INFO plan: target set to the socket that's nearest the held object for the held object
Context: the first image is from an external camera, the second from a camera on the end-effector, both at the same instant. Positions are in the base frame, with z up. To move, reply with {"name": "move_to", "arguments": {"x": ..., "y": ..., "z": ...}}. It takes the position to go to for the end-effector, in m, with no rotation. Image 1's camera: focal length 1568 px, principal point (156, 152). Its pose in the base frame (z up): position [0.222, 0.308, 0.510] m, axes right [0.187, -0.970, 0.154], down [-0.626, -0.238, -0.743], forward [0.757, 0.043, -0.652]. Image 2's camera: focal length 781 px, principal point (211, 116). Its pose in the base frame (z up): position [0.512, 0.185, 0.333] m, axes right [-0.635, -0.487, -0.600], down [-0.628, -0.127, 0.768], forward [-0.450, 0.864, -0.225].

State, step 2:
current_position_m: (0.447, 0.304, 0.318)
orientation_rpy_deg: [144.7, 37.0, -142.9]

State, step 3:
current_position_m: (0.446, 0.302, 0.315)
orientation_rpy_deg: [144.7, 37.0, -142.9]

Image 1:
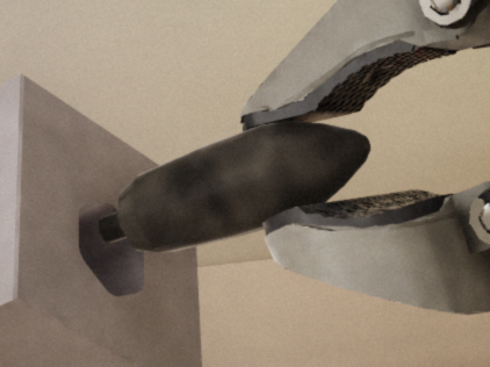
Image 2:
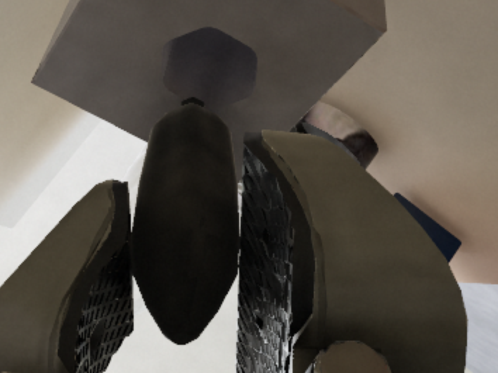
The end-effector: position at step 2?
(0.447, 0.304, 0.318)
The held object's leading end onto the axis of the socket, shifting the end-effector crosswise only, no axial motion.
{"name": "move_to", "arguments": {"x": 0.449, "y": 0.297, "z": 0.311}}
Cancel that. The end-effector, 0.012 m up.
{"name": "move_to", "arguments": {"x": 0.446, "y": 0.302, "z": 0.327}}
